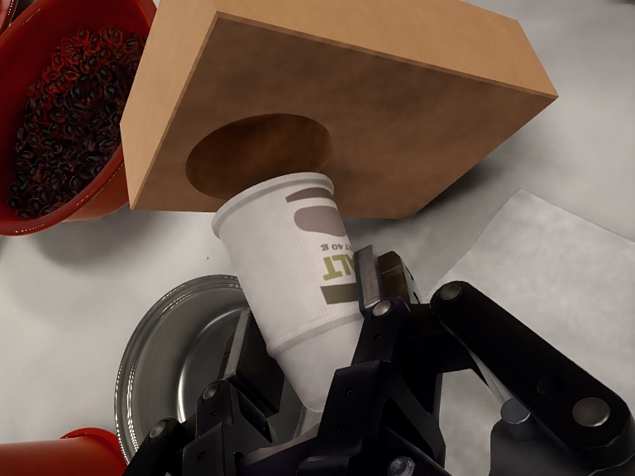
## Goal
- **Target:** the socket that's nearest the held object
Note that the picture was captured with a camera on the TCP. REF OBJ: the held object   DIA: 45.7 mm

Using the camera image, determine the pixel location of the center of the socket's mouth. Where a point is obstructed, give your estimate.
(261, 162)

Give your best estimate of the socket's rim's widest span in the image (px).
150 px

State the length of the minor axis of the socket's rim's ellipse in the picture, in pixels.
83 px

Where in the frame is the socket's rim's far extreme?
(269, 197)

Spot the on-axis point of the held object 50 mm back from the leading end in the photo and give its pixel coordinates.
(324, 336)

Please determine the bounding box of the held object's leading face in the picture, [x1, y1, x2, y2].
[210, 171, 331, 235]

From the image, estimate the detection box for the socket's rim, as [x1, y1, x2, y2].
[185, 113, 333, 200]

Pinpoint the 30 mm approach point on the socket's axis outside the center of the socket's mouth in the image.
(281, 242)

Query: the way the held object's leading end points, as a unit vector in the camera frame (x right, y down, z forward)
[-0.37, -0.88, 0.29]

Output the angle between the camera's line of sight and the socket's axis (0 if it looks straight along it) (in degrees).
57°

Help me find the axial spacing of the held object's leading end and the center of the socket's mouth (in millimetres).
7.0 mm

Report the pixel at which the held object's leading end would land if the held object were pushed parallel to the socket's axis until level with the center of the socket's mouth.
(268, 189)

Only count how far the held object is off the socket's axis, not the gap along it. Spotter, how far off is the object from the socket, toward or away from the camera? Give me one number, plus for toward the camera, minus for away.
-18.9 mm

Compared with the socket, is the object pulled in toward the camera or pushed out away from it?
Pushed out

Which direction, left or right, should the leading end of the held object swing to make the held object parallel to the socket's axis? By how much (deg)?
Right, 7°

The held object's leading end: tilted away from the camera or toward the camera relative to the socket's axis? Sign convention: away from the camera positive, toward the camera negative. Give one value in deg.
-6

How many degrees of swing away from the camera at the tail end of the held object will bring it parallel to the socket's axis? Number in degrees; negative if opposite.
-6

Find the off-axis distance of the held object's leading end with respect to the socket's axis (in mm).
18.9 mm
